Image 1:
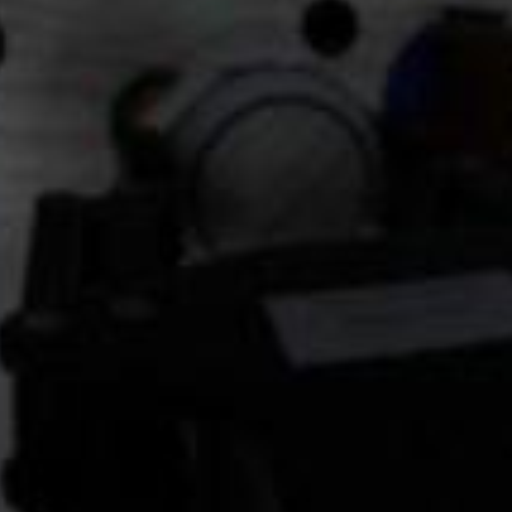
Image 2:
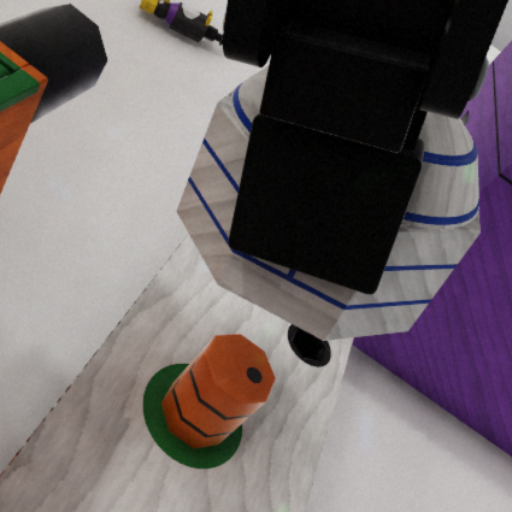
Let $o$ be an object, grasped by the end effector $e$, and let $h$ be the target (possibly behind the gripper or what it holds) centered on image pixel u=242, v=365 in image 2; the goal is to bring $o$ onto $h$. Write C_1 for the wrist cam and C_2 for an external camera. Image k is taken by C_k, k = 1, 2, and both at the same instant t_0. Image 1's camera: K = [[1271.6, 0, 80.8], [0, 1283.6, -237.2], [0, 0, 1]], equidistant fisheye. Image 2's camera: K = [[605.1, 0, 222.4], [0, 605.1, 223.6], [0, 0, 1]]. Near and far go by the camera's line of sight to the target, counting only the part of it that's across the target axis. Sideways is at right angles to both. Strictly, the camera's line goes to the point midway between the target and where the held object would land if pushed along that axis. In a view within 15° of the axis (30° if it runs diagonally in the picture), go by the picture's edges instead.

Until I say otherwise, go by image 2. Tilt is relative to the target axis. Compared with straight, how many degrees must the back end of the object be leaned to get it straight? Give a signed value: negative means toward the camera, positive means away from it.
-3°
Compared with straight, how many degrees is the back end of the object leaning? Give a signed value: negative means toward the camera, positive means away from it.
+3°
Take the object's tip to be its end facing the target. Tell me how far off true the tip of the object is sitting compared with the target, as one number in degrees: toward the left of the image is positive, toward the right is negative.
-11°
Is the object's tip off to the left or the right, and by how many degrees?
The right, 11°
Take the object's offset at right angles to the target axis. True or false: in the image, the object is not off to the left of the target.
False
